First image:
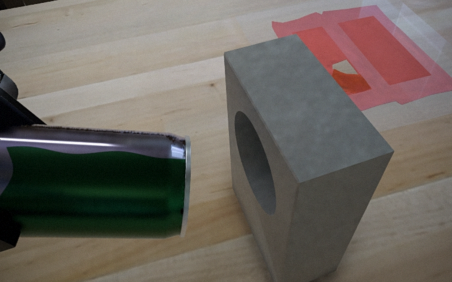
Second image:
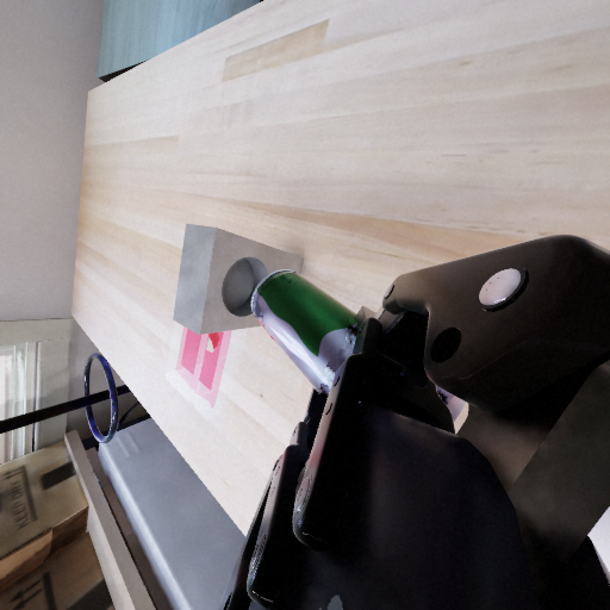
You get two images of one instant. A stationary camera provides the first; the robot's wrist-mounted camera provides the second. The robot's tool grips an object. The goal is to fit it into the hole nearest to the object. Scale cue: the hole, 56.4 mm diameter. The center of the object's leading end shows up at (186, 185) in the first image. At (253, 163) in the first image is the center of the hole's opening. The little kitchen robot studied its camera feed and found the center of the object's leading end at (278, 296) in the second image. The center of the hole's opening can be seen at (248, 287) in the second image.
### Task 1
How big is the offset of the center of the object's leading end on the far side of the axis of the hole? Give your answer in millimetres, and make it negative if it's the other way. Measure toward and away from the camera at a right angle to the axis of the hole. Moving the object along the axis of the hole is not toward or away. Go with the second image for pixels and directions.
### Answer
0.3
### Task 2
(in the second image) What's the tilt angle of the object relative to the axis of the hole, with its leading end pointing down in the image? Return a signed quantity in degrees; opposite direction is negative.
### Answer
-17
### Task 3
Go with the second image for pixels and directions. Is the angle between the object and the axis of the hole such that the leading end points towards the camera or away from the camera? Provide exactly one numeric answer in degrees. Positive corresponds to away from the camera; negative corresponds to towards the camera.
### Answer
10
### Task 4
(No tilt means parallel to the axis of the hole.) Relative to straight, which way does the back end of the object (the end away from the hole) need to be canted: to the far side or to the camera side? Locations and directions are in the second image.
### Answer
Far side
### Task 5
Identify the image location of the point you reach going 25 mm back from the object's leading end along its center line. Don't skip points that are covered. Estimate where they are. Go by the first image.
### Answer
(135, 183)
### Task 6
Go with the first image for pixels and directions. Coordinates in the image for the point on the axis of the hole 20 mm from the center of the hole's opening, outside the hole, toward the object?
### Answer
(217, 174)
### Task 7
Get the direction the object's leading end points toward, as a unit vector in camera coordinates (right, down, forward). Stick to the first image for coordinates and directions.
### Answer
[0.98, 0.06, 0.17]
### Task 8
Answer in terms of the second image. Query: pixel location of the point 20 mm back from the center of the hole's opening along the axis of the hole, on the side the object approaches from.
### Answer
(263, 292)
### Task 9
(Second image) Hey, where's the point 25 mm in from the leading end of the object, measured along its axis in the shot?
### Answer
(295, 312)
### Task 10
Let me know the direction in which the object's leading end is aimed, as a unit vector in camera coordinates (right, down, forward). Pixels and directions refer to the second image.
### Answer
[-0.61, -0.50, 0.61]
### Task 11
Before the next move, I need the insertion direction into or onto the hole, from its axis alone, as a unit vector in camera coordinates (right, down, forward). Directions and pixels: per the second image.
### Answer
[-0.83, -0.26, 0.50]
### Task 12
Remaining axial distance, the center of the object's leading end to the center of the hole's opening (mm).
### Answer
36.5 mm
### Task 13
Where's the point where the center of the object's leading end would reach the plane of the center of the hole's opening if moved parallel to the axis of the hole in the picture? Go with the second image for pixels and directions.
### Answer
(248, 287)
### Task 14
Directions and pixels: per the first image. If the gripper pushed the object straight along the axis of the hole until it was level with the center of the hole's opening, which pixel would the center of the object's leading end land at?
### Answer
(253, 164)
